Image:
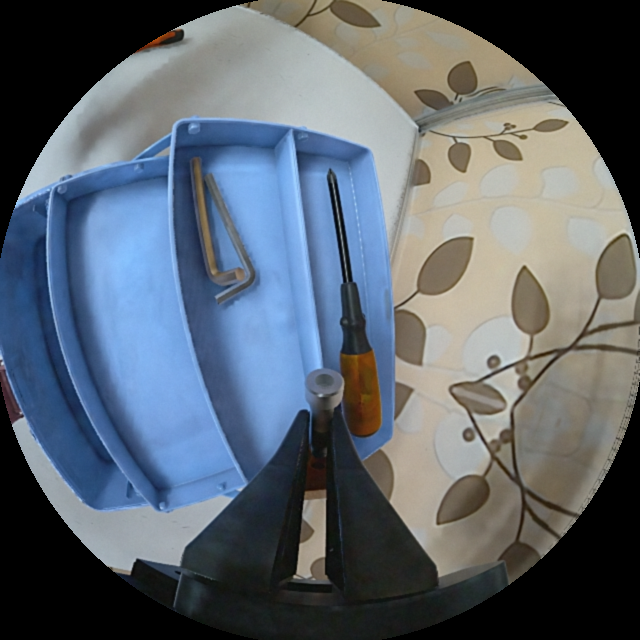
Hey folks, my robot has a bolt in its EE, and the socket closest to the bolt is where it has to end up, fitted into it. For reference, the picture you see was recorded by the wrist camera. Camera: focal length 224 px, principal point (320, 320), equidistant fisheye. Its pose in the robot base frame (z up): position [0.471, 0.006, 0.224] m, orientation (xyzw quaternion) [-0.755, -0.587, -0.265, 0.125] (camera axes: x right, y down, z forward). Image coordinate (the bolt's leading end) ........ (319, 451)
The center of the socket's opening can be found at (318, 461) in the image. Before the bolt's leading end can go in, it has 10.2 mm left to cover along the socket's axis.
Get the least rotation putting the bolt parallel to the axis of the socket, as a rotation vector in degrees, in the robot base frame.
[0, 2, 1]
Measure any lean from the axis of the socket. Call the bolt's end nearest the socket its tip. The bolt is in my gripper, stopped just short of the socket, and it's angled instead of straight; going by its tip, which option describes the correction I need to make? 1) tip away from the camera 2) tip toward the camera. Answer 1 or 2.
1
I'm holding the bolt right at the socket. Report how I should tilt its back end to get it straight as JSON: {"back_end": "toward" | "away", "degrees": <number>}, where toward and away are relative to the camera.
{"back_end": "toward", "degrees": 2}
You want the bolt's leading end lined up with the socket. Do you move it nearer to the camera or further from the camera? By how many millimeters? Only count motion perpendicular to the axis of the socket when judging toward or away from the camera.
1.9 mm nearer
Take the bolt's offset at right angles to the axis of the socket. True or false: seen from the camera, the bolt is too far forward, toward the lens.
False
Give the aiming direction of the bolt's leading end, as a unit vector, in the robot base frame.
[0.94, -0.01, -0.34]
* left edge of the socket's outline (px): (309, 460)
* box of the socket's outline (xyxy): [309, 453, 327, 469]
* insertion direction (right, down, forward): [-0.04, 0.84, 0.53]
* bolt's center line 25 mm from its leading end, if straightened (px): (321, 429)
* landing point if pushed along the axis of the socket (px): (318, 458)
